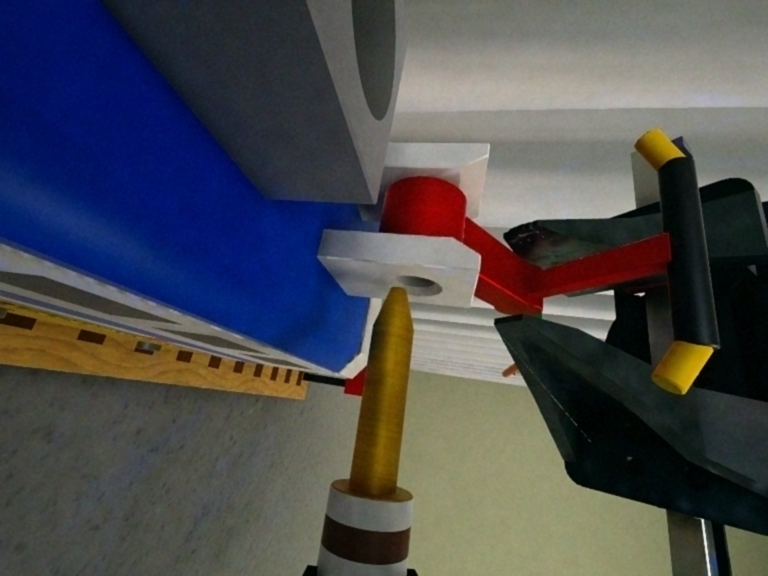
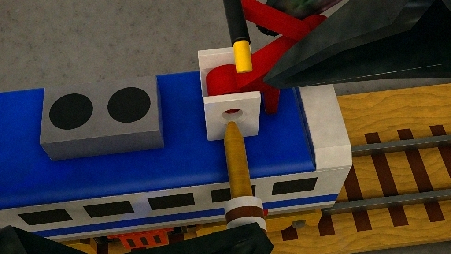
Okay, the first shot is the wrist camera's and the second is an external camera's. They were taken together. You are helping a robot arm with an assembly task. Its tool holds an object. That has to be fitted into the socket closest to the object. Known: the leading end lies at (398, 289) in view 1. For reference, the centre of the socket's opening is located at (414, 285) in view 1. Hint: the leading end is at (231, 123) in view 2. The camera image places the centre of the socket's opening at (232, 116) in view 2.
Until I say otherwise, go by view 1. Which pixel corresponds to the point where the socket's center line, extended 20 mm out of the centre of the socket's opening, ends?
(397, 386)

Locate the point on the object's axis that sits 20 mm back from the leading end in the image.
(384, 392)

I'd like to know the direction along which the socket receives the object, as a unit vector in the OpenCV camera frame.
[0.18, -0.93, 0.31]

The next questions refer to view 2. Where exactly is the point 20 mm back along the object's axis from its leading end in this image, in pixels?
(237, 166)

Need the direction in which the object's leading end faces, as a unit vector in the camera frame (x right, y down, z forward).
[-0.11, -0.83, 0.54]

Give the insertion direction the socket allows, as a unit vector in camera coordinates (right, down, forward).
[-0.12, -0.86, 0.50]

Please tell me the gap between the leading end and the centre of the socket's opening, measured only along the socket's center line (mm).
1 mm

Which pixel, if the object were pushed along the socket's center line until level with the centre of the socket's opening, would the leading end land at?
(230, 120)

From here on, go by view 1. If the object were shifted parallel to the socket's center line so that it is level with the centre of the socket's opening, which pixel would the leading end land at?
(399, 282)

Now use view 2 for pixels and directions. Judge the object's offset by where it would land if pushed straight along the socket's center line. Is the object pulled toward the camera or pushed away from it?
pushed

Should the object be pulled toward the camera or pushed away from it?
pulled

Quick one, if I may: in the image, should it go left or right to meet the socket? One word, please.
right

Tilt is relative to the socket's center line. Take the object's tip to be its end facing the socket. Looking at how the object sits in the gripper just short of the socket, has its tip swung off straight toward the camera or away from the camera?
Its tip has swung 3° away from the camera.

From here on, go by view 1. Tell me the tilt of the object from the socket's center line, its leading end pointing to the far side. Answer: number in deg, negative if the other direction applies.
1
